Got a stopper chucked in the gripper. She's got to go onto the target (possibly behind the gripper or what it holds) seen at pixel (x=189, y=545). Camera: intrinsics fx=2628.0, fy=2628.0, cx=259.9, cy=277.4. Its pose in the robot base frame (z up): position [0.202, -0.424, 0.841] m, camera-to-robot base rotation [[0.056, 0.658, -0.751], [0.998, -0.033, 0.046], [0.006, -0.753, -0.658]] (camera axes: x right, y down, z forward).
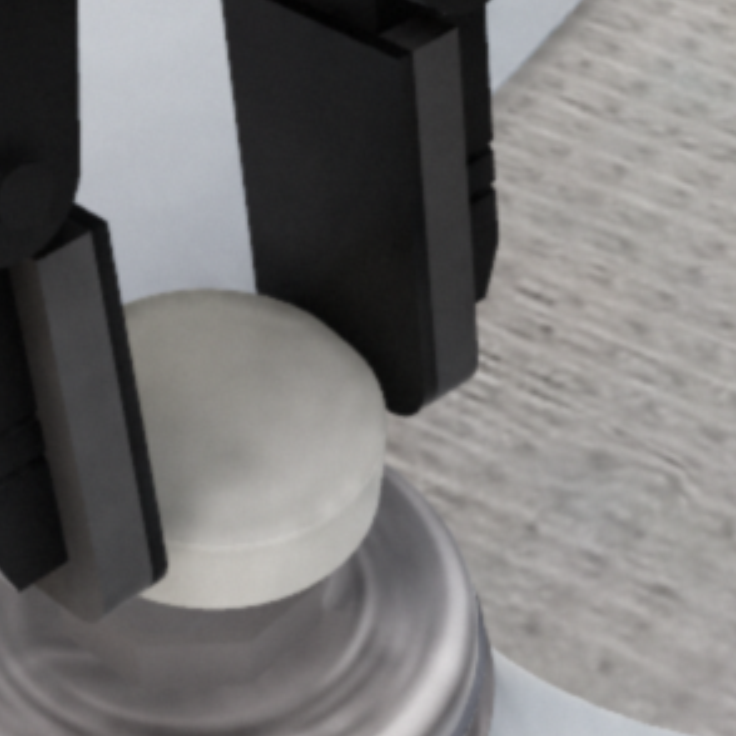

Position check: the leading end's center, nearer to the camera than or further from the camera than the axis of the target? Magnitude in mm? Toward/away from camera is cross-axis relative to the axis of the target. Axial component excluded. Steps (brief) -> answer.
Leading end at x=208, y=472, target at x=189, y=545
Gap along the axis ≈ 7.2 mm
Pushed straight on, it lands at x=209, y=528
Its miss has a component of 16.6 px further from the camera
Scale that way ≈ 8.2 px/mm
Offset = 16.6 / 8.2 = 2.0 mm
Final answer: 2.0 mm further
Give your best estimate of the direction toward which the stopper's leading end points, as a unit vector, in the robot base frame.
[-0.06, -0.04, -1.00]
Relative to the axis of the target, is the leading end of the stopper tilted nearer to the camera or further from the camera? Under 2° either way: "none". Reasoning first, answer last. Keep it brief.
If it were straight, the stopper would be seen about 45° from end-on
It's seen about 41° from end-on
Its top leans 45 - 41 = 4° nearer to the camera, so its leading end points further from the camera
Final answer: Further
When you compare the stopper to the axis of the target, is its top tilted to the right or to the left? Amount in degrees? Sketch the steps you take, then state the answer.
Leading end at x=208, y=472
10 mm back along its center line: x=213, y=395
If it were straight, that would be at x=207, y=390
The difference has a component of 5.5 px to the right
At about 11.73 px/mm, that's 5.5 / 11.73 = 0.5 mm
Its top leans asin(0.5 / 10) = 3° that way, so its leading end points to the left
Final answer: 3° right
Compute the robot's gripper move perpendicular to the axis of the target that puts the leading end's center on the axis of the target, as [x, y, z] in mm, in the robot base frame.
[2.0, -1.9, 0.0]
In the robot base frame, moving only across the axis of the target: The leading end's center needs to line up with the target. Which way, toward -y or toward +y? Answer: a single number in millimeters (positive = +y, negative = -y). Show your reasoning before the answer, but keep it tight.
Move to the right ≈ -1.8 mm, along [0.03, 1.00, 0.00]
Move further from the camera ≈ -2.0 mm, along [-1.00, 0.03, 0.00]
y: -1.8 × 1.0 + -2.0 × 0.03 = -1.9 mm
Final answer: -1.9
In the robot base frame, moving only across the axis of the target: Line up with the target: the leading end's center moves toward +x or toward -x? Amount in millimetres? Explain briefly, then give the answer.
Move to the right ≈ -1.8 mm, along [0.03, 1.00, 0.00]
Move further from the camera ≈ -2.0 mm, along [-1.00, 0.03, 0.00]
x: -1.8 × 0.03 + -2.0 × -1.0 = 1.9 mm
Final answer: 1.9 mm +x
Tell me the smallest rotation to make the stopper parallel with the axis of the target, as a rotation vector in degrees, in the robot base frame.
[3, -4, 0]
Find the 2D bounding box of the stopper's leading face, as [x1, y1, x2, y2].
[36, 348, 378, 608]
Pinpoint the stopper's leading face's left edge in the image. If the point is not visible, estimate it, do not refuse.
x=36, y=469
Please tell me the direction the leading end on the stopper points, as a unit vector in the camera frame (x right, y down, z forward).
[-0.05, 0.71, 0.70]
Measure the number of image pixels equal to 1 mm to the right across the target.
11.2
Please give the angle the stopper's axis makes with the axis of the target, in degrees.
4
